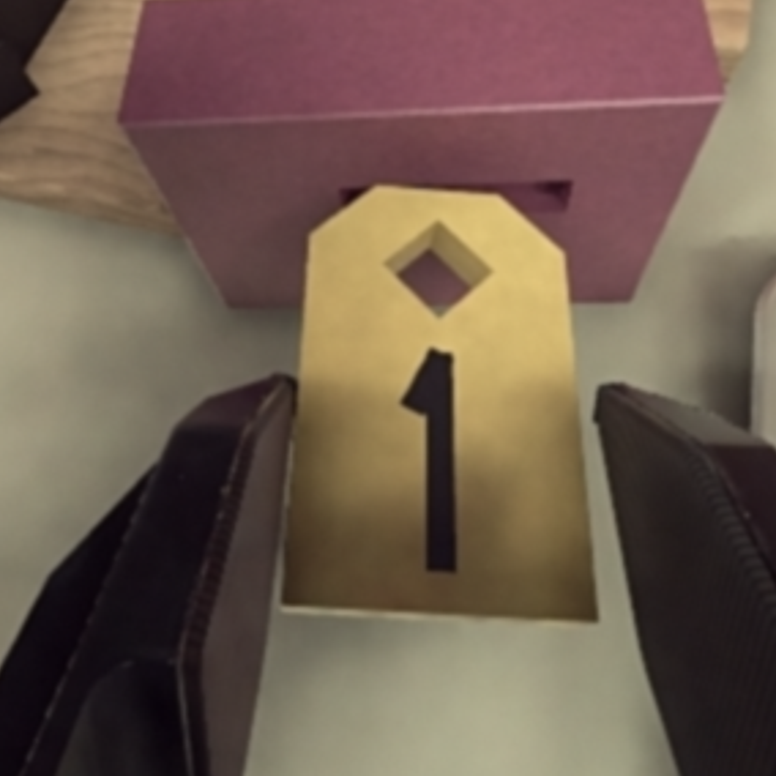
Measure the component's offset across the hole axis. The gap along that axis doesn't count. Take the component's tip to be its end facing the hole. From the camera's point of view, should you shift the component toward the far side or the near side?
The far side
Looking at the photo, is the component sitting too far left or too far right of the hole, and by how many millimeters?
Too far left, 3.2 mm
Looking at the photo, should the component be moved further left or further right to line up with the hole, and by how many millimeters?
Further right, 3.2 mm
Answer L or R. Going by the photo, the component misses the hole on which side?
L
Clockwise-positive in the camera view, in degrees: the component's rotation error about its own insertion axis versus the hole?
11°
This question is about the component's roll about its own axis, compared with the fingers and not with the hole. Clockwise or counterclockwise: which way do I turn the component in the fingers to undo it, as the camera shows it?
counterclockwise
